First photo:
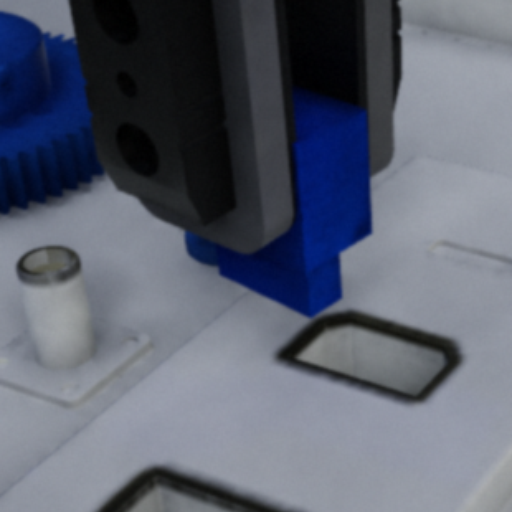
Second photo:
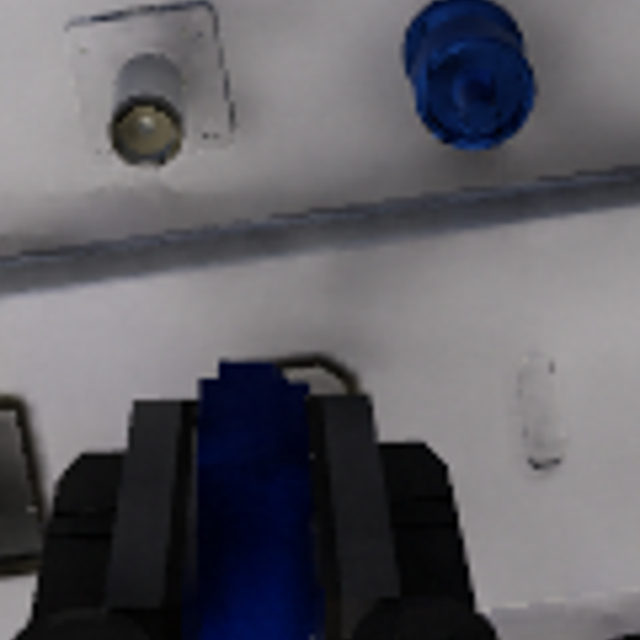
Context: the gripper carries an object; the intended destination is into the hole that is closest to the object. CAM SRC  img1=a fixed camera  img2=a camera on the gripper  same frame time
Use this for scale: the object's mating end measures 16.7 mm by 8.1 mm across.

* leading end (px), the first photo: [285, 283]
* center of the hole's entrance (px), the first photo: [374, 352]
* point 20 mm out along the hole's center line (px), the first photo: [366, 226]
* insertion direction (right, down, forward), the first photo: [-0.03, 0.85, 0.53]
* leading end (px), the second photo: [251, 427]
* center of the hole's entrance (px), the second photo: [304, 445]
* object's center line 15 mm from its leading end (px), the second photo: [253, 501]
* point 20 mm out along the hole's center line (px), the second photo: [310, 542]
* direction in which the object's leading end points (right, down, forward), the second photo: [-0.05, -0.25, 0.97]
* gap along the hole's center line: 11 mm
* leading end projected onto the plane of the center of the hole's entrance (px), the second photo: [250, 378]
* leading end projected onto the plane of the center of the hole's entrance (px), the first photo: [292, 353]
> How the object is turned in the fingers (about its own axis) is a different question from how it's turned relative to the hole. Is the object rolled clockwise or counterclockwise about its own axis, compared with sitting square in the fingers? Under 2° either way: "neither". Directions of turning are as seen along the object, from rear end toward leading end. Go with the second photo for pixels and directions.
clockwise
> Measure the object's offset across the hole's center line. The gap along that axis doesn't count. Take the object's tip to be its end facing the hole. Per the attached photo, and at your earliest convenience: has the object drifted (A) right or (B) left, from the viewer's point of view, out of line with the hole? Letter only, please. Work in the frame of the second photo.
B
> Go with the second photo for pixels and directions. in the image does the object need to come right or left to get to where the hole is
right
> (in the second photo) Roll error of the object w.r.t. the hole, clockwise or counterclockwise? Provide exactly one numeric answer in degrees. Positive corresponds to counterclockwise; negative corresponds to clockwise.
-10.2
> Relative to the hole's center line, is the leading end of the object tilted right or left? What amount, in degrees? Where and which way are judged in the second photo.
0.7° left
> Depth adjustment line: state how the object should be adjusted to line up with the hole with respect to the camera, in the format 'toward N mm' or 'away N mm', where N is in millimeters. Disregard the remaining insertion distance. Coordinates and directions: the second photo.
away 9 mm
